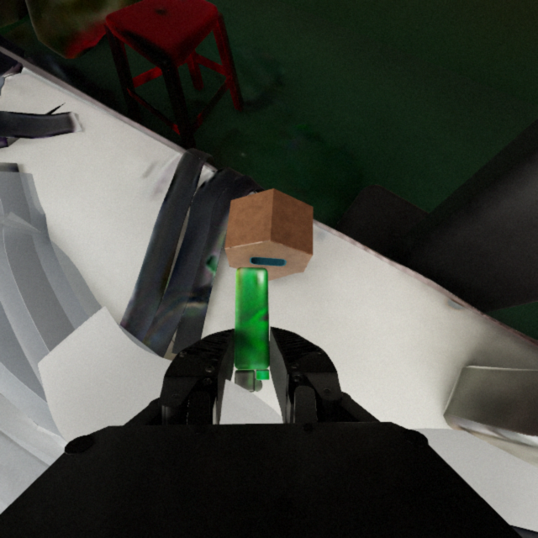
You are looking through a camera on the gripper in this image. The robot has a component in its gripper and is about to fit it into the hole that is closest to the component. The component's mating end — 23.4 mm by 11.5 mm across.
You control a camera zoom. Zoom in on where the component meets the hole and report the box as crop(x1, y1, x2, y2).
crop(150, 180, 360, 390)
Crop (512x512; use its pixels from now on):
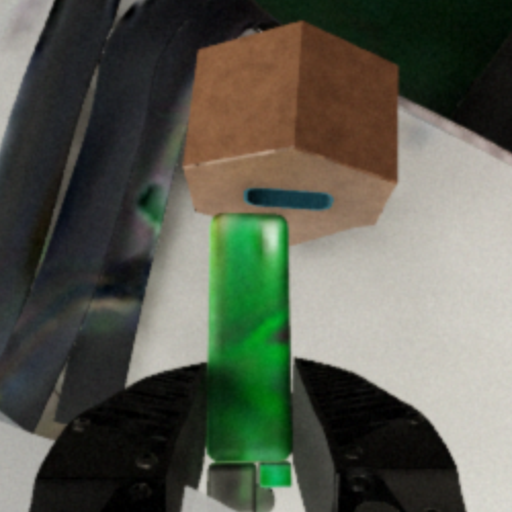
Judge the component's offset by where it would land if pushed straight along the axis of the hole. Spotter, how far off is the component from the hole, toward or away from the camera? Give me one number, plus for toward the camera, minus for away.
+8.7 mm
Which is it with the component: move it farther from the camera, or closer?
Move it farther from the camera, 8.7 mm.
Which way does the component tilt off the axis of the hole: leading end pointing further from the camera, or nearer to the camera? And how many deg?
nearer, 4°
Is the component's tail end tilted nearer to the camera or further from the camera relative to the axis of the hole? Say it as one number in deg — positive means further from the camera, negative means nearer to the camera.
4
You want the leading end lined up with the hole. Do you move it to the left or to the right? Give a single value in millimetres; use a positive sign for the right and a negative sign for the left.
11.4
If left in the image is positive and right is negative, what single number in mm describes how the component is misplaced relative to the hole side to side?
+11.4 mm
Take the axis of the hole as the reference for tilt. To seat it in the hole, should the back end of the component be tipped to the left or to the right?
left
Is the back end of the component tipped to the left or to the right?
right
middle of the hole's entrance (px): [288, 199]
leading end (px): [249, 215]
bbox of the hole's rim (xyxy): [246, 187, 331, 210]
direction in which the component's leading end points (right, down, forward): [0.00, -0.96, 0.28]
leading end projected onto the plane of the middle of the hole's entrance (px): [251, 185]
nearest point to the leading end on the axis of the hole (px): [286, 227]
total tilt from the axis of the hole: 6°
